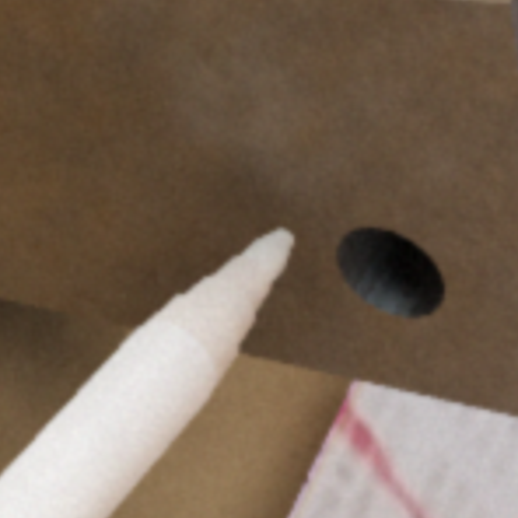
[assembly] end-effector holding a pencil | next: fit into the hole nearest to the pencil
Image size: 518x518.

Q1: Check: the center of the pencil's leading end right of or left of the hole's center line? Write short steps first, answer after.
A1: Leading end at [287, 234], hole at [389, 273]
Gap along the axis ≈ 2.1 mm
Pushed straight in, it lands at [297, 219]
Its miss has a component of 106.7 px left
Scale that way ≈ 11.55 px/mm
Offset = 106.7 / 11.55 = 9.2 mm
=> left
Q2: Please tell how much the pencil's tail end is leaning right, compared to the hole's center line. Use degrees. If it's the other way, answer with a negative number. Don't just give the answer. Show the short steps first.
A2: Leading end at [287, 234]
30 mm back along its center line: [81, 466]
If it were straight, that would be at [111, 485]
The difference has a component of 35.4 px left
At about 13.23 px/mm, that's 35.4 / 13.23 = 2.7 mm
Its tail end leans asin(2.7 / 30) = 5° that way, so its leading end points right
=> -5
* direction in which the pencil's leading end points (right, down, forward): [0.57, -0.52, 0.63]
